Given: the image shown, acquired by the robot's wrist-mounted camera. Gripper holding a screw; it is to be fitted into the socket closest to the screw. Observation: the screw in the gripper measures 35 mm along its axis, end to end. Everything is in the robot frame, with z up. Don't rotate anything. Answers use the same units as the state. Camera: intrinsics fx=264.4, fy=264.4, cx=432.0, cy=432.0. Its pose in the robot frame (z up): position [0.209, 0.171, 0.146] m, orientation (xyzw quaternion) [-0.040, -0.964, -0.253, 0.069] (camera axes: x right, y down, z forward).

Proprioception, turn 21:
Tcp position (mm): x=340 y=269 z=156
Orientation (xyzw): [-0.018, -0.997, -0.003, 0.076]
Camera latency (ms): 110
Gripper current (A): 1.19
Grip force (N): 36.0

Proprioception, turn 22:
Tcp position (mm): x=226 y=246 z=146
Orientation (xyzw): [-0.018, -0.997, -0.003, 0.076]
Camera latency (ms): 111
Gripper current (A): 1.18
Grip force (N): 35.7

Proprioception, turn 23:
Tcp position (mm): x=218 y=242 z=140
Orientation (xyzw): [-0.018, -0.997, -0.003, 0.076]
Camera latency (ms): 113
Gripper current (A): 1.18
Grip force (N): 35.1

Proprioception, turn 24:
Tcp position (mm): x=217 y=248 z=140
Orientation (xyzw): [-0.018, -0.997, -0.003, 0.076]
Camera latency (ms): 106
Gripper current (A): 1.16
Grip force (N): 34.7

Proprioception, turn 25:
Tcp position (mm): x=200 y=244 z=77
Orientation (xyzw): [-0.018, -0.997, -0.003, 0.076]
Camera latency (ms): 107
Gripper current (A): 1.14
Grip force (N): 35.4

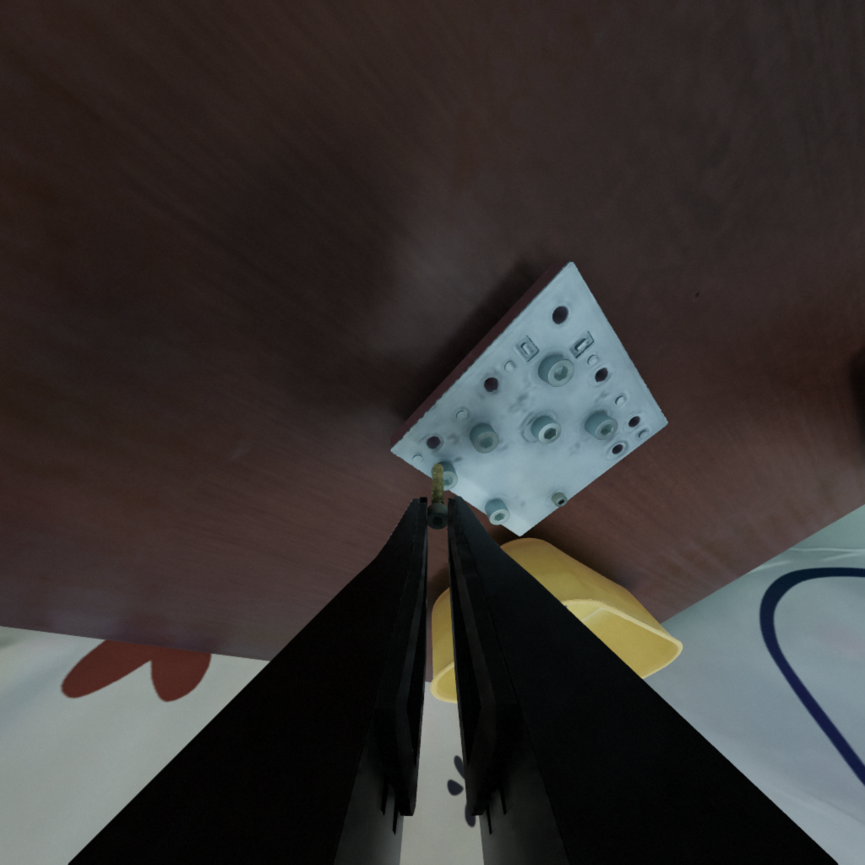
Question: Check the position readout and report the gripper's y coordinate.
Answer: 244
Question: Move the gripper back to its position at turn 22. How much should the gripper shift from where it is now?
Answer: x=26 y=2 z=69
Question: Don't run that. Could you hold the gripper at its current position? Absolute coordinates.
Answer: x=200 y=244 z=77
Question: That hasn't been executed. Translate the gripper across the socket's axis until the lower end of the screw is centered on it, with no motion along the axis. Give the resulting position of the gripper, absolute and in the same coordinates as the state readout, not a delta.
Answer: x=200 y=237 z=77
